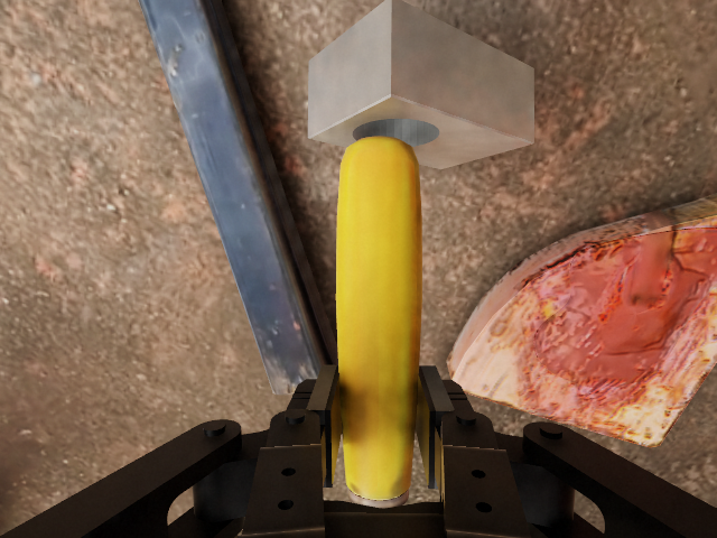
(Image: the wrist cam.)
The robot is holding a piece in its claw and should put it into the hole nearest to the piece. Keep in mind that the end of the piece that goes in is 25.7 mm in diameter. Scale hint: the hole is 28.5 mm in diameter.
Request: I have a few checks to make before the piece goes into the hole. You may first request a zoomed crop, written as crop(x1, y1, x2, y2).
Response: crop(220, 40, 590, 410)
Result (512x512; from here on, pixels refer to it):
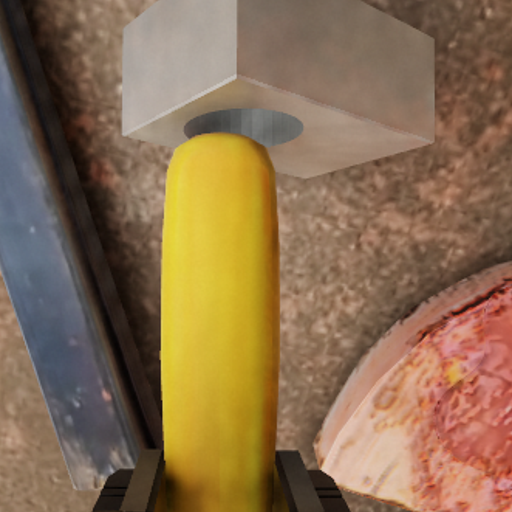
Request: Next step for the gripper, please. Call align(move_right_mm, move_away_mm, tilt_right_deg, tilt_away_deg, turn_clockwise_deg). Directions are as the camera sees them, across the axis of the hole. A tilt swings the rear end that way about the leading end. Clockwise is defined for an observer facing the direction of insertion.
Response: align(5.1, 5.2, 0, -5, 0)
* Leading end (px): (220, 138)
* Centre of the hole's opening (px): (243, 130)
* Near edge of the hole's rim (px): (244, 108)
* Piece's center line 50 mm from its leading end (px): (220, 355)
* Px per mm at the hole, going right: 4.2
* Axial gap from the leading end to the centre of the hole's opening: 3.5 mm
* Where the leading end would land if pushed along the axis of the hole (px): (221, 123)
